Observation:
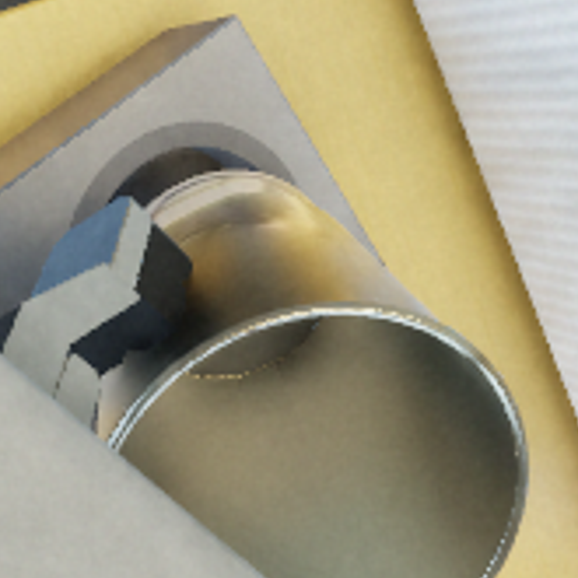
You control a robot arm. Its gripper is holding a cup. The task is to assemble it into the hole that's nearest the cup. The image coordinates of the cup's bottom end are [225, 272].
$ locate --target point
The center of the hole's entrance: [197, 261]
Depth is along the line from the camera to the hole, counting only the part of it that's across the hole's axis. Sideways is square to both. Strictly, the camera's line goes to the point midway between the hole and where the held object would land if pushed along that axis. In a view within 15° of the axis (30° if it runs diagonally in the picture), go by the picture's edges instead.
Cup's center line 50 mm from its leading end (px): [280, 419]
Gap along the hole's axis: 14 mm
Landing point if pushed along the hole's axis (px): [196, 264]

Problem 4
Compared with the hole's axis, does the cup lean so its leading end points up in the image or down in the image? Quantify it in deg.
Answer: Up, 23°

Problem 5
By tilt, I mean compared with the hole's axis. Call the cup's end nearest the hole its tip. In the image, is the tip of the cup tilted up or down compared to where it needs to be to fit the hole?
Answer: up

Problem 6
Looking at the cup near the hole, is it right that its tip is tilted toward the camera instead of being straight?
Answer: No

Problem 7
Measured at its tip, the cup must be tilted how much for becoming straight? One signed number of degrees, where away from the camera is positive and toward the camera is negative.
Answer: -11°
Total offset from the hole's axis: 1 mm
